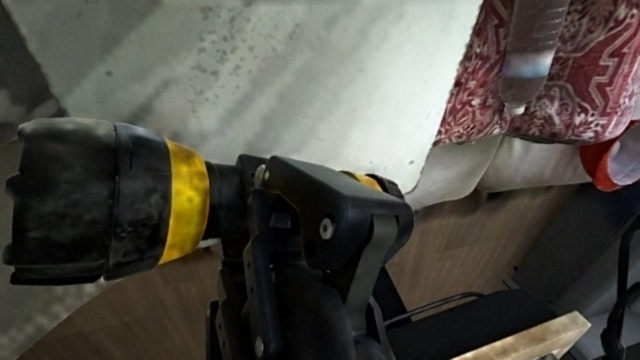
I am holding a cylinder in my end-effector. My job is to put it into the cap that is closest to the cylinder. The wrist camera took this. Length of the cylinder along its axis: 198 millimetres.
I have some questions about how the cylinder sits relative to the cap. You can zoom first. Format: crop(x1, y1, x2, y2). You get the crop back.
crop(140, 50, 450, 360)
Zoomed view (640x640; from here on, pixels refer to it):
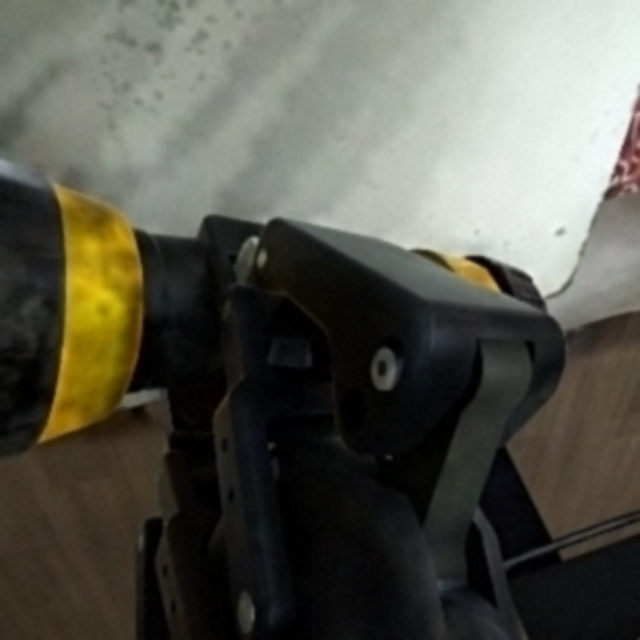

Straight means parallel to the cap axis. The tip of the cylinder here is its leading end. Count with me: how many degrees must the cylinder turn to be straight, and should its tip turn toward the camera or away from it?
2.7 degrees, toward the camera.

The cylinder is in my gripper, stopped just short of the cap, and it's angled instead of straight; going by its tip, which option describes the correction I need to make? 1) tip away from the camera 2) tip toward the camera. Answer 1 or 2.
2

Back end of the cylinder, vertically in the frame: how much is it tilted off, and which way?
4.4°, down

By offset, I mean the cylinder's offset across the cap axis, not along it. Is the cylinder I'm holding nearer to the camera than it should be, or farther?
It's nearer than it should be.

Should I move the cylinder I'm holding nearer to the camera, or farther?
I should move it farther.

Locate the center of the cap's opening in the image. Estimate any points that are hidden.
x=467, y=315

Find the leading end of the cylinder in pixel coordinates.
x=458, y=314

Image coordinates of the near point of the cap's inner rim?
x=513, y=321

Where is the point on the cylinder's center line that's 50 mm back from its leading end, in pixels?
x=366, y=313

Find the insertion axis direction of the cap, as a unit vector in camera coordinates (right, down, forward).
[0.78, 0.14, 0.62]

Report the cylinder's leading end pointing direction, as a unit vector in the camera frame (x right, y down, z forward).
[0.75, 0.06, 0.65]

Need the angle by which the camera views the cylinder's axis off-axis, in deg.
40.2 deg

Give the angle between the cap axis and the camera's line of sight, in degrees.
41.9 deg

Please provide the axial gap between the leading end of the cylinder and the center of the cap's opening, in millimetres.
8.1 mm

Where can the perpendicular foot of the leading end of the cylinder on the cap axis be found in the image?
x=454, y=314

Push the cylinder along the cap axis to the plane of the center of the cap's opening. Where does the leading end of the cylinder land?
x=471, y=316
